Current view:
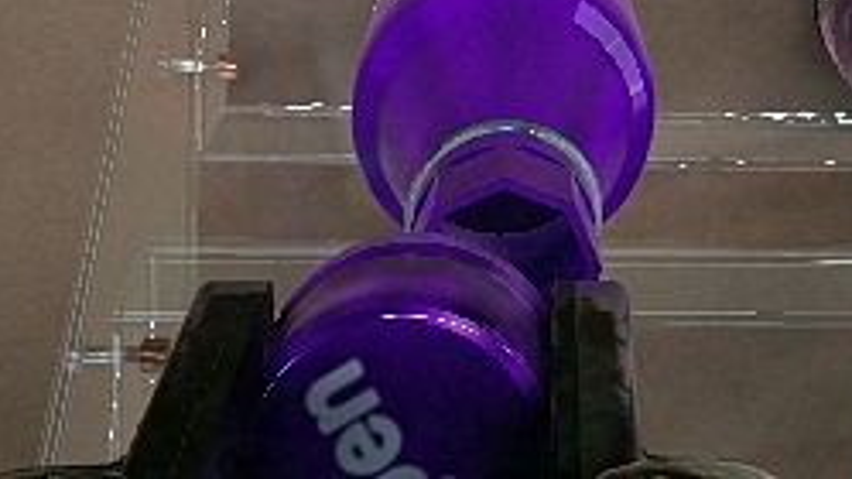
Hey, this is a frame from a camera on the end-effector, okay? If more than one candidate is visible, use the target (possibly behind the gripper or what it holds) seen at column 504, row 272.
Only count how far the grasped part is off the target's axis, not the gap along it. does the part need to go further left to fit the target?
no
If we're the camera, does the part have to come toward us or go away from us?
away from us
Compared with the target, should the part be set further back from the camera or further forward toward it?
Further back
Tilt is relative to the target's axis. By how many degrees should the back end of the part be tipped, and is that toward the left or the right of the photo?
2°, toward the right.
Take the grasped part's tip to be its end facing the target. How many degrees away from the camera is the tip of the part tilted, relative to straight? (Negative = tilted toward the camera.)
5°
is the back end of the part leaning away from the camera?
no
